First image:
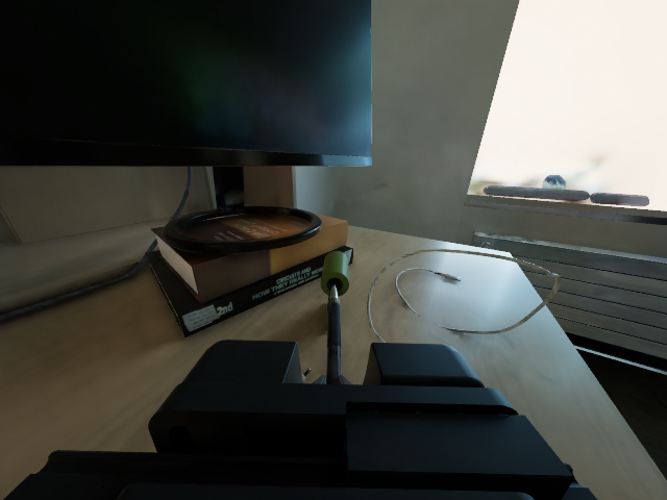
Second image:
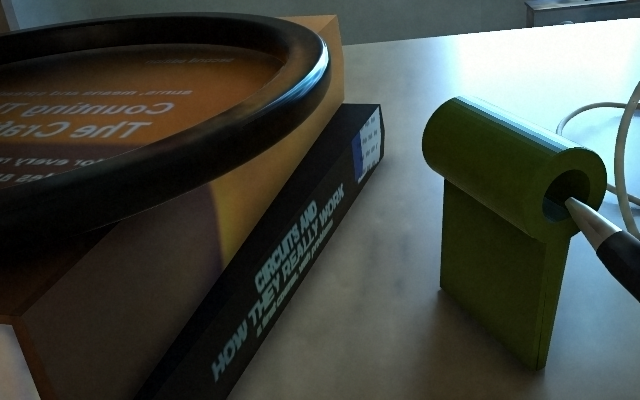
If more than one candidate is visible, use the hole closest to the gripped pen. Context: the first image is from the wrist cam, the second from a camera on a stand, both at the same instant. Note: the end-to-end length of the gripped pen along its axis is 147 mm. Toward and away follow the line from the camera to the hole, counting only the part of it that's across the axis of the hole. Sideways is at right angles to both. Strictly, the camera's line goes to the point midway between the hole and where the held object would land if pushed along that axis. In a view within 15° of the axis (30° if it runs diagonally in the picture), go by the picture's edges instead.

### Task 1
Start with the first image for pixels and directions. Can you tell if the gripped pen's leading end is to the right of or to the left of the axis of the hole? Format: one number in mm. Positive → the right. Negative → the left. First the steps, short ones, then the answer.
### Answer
Leading end at [334, 285], hole at [334, 284]
Gap along the axis ≈ 1.7 mm
Pushed straight in, it lands at [334, 284]
Its miss has a component of 0.7 px to the left
Scale that way ≈ 1.04 px/mm
Offset = 0.7 / 1.04 = 0.7 mm
Final answer: -0.7
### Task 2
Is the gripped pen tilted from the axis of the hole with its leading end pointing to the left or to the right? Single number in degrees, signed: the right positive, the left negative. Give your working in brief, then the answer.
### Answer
Leading end at [334, 285]
50 mm back along its center line: [333, 337]
If it were straight, that would be at [331, 322]
The difference has a component of 2.3 px to the right
At about 1.32 px/mm, that's 2.3 / 1.32 = 1.7 mm
Its rear end leans asin(1.7 / 50) = 2° that way, so its leading end points to the left
Final answer: -2
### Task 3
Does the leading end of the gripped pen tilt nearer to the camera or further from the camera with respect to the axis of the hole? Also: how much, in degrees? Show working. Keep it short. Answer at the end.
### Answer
If it were straight, the gripped pen would be seen about 32° from end-on
It's seen about 53° from end-on
Its rear end leans 53 - 32 = 21° further from the camera, so its leading end points nearer to the camera
Final answer: Nearer, 21°
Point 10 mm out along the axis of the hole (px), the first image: [334, 290]
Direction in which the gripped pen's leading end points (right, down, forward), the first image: [0.02, -0.68, 0.73]
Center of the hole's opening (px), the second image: [566, 197]
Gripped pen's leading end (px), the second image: [568, 200]
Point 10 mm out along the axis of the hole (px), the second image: [593, 212]
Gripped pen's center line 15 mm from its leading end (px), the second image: [608, 240]
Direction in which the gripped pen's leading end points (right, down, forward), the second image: [-0.42, -0.66, 0.62]
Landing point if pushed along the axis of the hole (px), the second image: [564, 198]
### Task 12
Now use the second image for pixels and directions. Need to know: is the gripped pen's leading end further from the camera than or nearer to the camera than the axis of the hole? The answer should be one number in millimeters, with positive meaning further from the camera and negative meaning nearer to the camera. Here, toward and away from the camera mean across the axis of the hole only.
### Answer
-0.5
